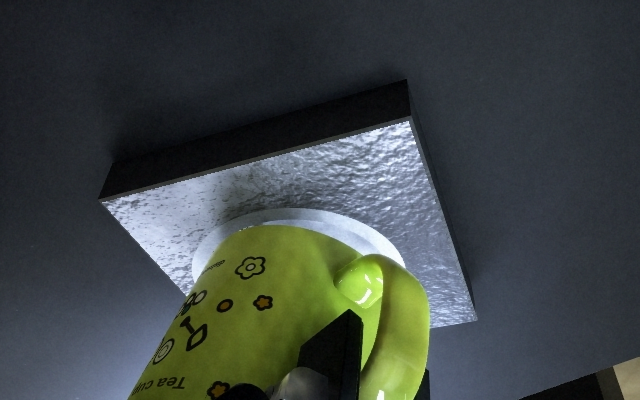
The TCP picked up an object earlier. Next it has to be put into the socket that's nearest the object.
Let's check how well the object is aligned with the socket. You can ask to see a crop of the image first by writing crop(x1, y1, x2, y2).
crop(100, 20, 480, 400)
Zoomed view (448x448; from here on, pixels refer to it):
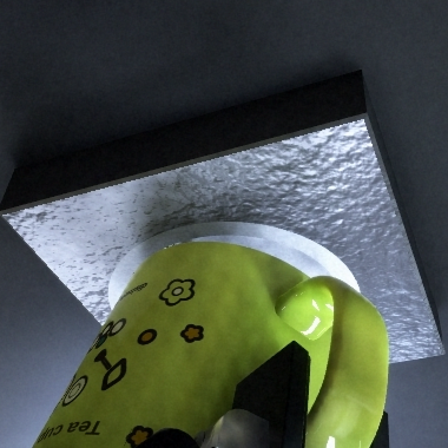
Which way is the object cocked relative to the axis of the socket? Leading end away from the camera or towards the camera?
Away
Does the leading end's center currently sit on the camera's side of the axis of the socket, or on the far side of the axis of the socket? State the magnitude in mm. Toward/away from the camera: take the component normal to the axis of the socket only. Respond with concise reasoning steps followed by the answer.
Leading end at (238, 324), socket at (234, 307)
Gap along the axis ≈ 16.8 mm
Pushed straight in, it lands at (240, 287)
Its miss has a component of 20.3 px towards the camera
Scale that way ≈ 1.58 px/mm
Offset = 20.3 / 1.58 = 12.8 mm
=> Camera's side, 12.8 mm
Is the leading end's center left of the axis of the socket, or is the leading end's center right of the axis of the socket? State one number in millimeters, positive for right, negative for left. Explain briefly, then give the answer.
Leading end at (238, 324), socket at (234, 307)
Gap along the axis ≈ 16.8 mm
Pushed straight in, it lands at (240, 287)
Its miss has a component of 4.4 px right
Scale that way ≈ 2.6 px/mm
Offset = 4.4 / 2.6 = 1.7 mm
=> 1.7
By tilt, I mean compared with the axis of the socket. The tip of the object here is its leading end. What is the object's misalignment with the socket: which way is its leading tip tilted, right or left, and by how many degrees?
Right, 14 degrees
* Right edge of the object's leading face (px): (351, 354)
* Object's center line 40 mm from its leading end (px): (202, 419)
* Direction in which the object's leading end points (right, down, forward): [0.26, -0.64, 0.72]
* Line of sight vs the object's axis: 53°
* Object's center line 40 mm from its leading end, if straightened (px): (231, 428)
